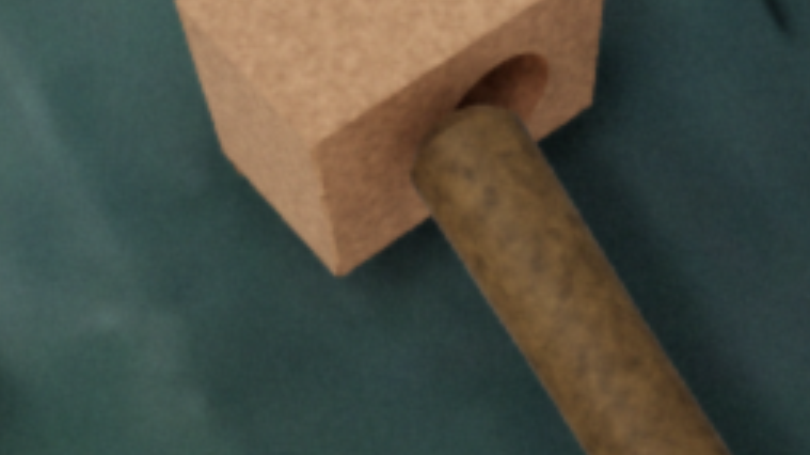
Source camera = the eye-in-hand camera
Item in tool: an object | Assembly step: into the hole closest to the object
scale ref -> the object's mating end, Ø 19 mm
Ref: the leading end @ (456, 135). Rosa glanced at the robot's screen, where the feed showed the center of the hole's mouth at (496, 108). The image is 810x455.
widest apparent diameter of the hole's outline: 139 px
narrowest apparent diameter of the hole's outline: 63 px
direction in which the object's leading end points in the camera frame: [-0.53, -0.82, 0.20]
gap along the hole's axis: 3 mm
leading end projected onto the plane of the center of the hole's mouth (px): (441, 120)
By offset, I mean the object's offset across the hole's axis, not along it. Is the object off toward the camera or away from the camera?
toward the camera
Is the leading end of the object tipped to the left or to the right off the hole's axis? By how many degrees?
right, 10 degrees
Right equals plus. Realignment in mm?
7 mm
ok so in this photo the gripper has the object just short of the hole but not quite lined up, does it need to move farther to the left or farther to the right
farther to the right
